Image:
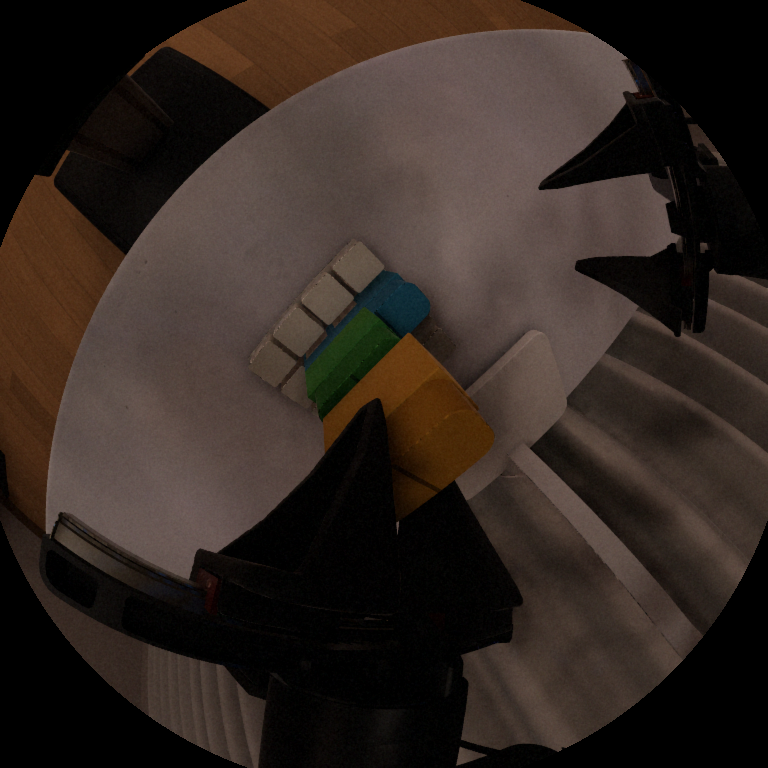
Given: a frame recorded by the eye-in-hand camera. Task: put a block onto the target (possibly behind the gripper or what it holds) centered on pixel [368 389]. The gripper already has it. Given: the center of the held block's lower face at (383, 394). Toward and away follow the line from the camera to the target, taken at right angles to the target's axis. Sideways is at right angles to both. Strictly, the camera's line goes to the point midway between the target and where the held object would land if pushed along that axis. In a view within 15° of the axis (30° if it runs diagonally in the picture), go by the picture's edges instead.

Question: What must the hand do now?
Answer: Tilt the block's rear end 6° right, pivoting on its leading end. Shift the block 5.4 mm left and 2.7 mm closer to the camera. Then guide it straight on.
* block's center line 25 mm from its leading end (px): (395, 424)
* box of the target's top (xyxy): [319, 338, 418, 435]
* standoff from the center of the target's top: 6.8 mm
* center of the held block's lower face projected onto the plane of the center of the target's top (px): (380, 388)
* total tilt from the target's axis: 6°
